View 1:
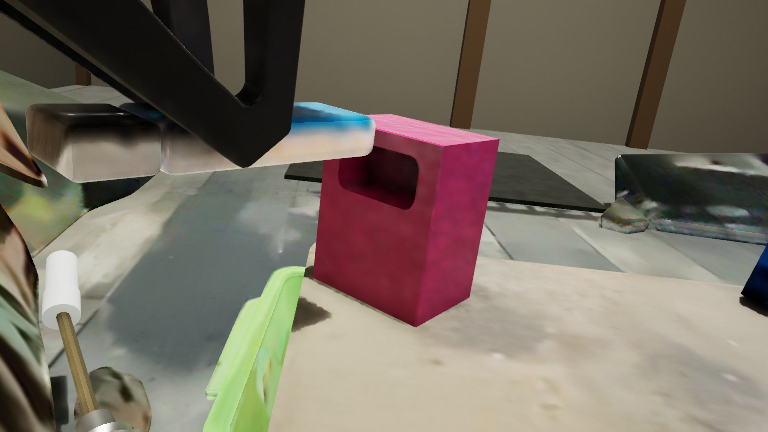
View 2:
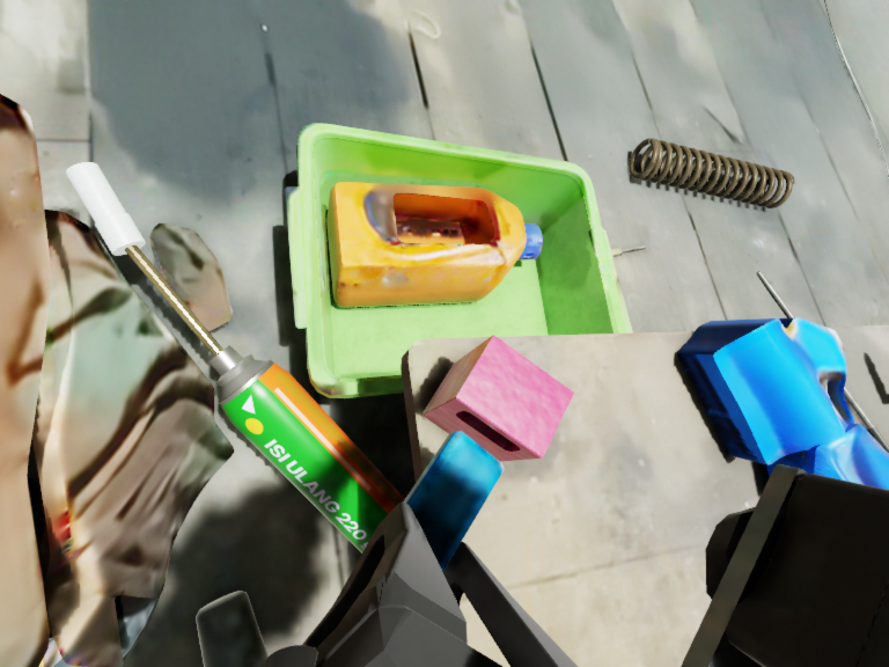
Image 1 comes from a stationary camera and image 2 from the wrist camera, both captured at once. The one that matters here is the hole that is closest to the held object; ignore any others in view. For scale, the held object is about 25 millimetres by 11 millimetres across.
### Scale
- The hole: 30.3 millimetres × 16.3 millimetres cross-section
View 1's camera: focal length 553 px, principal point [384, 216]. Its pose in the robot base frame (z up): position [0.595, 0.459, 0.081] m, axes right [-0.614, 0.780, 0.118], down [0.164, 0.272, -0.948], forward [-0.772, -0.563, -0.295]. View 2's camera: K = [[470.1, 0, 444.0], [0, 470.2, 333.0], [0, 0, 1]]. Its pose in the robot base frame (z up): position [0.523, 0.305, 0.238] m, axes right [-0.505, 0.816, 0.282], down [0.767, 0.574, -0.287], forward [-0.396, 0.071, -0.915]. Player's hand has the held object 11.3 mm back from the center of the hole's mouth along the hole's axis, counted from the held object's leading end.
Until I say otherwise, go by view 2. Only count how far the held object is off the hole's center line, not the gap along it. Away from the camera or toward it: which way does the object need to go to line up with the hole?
away

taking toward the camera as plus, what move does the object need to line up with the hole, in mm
-14.1 mm

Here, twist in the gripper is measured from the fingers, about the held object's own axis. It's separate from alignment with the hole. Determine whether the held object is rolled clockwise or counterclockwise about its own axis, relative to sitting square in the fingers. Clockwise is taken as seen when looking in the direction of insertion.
counterclockwise

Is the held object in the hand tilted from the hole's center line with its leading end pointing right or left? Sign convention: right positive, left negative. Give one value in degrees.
+4

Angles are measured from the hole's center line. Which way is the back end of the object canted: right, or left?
It's canted left.

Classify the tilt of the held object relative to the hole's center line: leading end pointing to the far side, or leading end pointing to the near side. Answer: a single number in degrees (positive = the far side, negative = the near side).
+1
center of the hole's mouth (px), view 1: [376, 173]
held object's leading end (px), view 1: [346, 128]
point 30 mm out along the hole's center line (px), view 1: [304, 185]
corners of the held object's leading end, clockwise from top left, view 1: [319, 102], [380, 118], [375, 155], [316, 136]
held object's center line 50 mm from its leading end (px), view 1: [182, 135]
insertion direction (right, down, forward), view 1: [0.61, -0.16, 0.77]
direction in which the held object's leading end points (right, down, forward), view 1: [0.66, -0.15, 0.73]
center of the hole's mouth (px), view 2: [487, 431]
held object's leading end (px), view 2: [479, 447]
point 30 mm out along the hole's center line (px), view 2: [453, 493]
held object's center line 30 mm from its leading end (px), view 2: [436, 513]
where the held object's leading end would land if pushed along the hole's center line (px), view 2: [492, 423]
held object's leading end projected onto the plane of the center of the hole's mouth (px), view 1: [371, 126]
